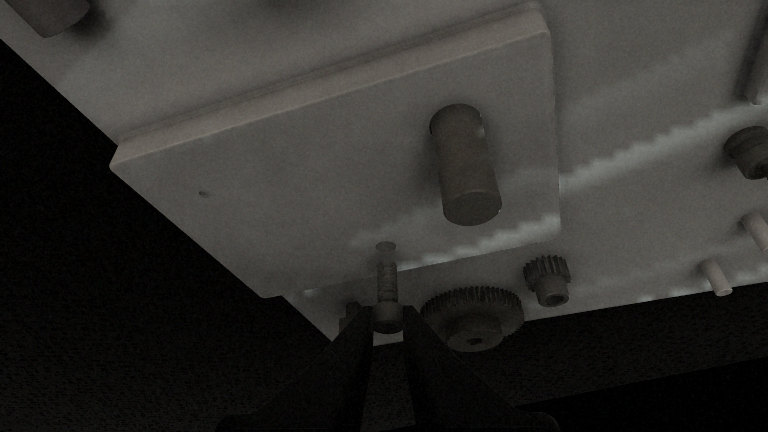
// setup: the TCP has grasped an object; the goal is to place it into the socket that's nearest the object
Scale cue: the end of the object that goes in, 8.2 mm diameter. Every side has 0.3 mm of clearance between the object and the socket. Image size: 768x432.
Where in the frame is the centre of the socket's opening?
x=385, y=247
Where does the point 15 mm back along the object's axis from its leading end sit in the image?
x=387, y=296
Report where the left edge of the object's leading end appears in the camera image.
x=377, y=265
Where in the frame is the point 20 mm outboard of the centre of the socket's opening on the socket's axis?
x=387, y=287
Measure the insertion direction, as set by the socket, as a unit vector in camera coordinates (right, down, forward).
[-0.03, -0.78, 0.62]
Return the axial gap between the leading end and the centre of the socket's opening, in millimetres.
11
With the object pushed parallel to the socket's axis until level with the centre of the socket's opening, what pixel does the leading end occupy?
x=386, y=243
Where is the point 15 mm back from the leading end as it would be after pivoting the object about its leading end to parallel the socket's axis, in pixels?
x=388, y=297
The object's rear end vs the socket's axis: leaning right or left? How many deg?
1 deg left
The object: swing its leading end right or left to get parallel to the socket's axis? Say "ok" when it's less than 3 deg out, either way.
ok
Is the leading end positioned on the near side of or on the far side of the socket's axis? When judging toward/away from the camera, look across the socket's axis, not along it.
near side
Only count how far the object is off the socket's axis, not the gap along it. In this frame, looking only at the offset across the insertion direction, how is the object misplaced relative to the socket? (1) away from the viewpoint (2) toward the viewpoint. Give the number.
2
